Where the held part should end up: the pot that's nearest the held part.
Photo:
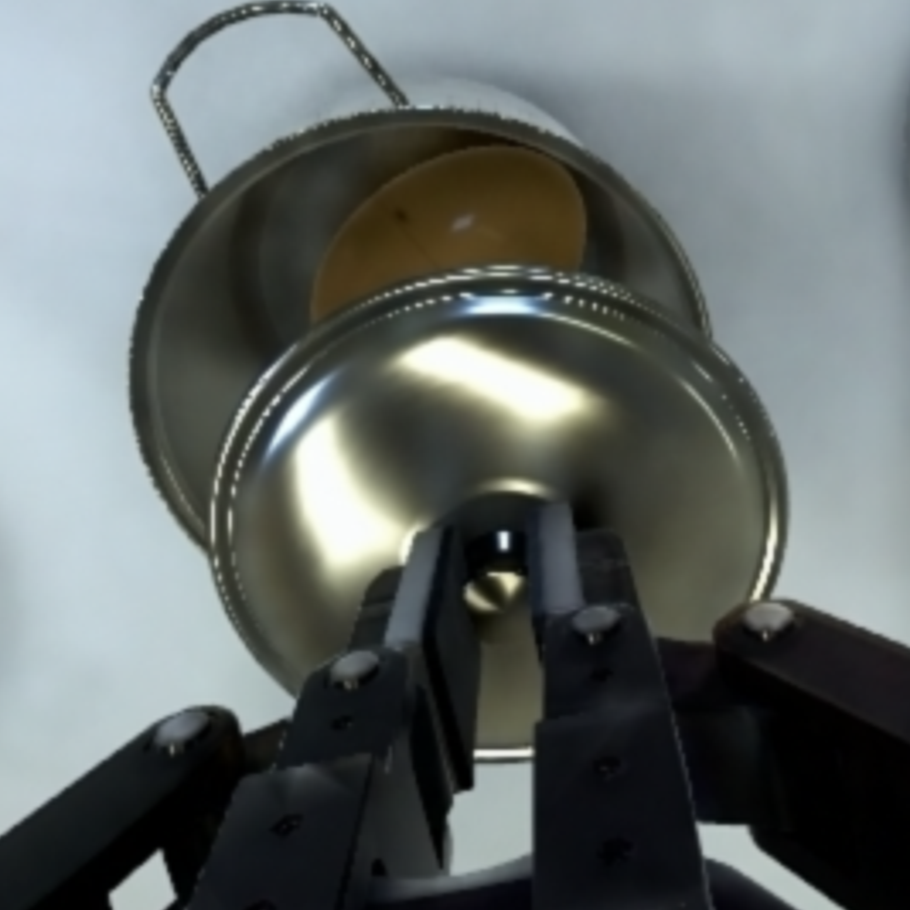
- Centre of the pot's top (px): (431,397)
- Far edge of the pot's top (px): (450,639)
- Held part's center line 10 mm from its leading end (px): (503,575)
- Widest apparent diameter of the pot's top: 589 px
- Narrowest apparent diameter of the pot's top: 532 px
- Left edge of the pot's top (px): (129,421)
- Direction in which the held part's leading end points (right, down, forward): [-0.06, -0.34, 0.94]
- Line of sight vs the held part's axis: 35°
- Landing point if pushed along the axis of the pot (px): (500,520)
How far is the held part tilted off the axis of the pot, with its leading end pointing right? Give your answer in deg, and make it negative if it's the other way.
3
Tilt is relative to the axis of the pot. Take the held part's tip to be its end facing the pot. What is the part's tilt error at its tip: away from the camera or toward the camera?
The tip is off by 2° toward the camera.
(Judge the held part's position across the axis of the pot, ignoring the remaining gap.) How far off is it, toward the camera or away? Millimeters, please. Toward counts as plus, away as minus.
-24.2 mm
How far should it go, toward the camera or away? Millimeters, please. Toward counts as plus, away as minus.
+24.2 mm
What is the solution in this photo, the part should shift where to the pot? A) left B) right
A
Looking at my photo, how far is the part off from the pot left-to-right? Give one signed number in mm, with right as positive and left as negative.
+10.1 mm
